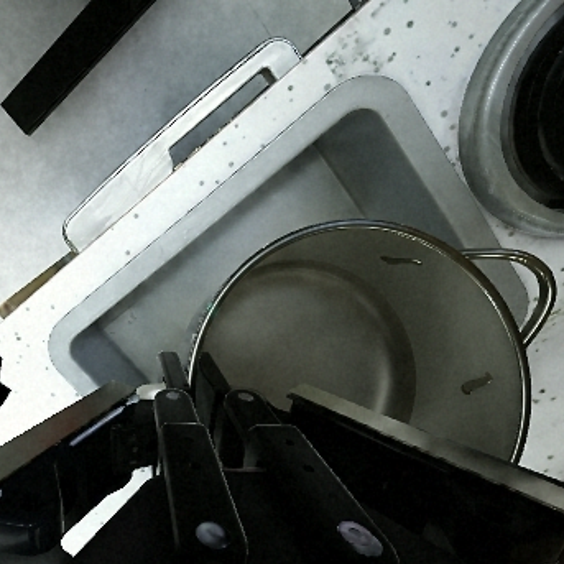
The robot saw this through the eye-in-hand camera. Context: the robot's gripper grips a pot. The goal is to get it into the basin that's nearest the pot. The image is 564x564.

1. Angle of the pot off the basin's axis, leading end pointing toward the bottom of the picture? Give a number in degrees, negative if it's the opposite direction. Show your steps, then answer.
Leading end at [283, 376]
50 mm back along its center line: [342, 391]
If it were straight, that would be at [323, 431]
The difference has a component of 36.5 px toward the top of the picture
At about 2.22 px/mm, that's 36.5 / 2.22 = 16.4 mm
Its rear end leans asin(16.4 / 50) = 19° that way, so its leading end points toward the bottom of the picture
So: 19
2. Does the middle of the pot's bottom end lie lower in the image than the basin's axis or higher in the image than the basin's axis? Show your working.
Leading end at [283, 376], basin at [270, 334]
Gap along the axis ≈ 50.4 mm
Pushed straight in, it lands at [257, 341]
Its miss has a component of 7.8 px toward the bottom of the picture
Scale that way ≈ 1.47 px/mm
Offset = 7.8 / 1.47 = 5.3 mm
So: Lower
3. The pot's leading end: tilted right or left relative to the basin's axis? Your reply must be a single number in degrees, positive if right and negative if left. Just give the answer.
-6
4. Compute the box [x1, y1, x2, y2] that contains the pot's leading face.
[185, 277, 380, 475]
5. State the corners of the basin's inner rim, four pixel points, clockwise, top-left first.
[59, 348], [370, 92], [511, 318], [202, 499]
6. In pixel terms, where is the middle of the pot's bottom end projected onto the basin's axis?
[299, 367]
